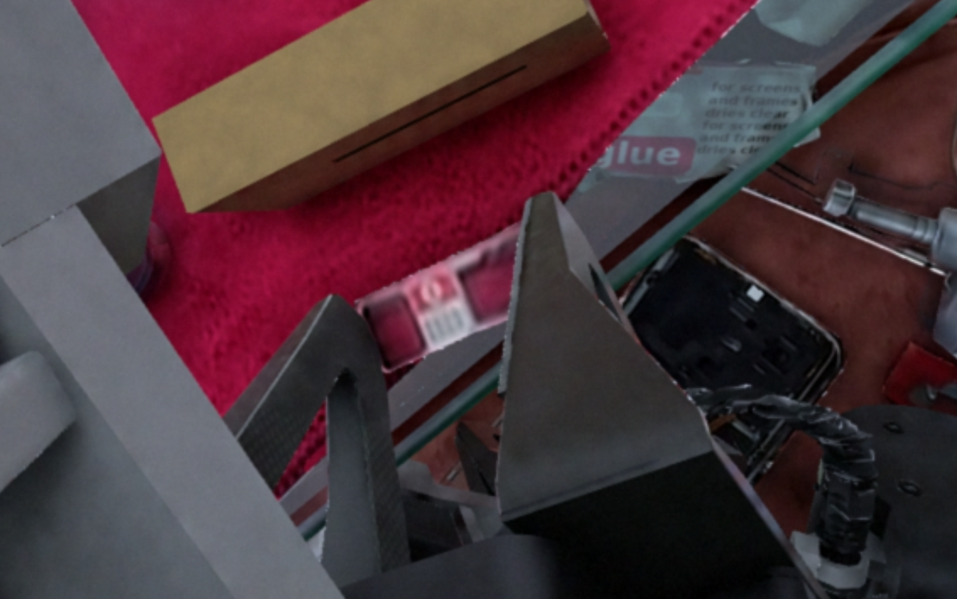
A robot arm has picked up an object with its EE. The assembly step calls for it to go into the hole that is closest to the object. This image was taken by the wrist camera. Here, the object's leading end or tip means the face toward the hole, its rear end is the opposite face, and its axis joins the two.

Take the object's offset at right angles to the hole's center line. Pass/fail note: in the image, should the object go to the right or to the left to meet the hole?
To the right

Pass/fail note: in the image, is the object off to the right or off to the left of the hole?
Off to the left

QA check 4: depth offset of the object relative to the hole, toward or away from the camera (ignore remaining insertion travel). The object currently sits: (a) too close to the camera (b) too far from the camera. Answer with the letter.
a

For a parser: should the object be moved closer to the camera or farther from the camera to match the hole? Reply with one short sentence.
It should be moved farther from the camera.
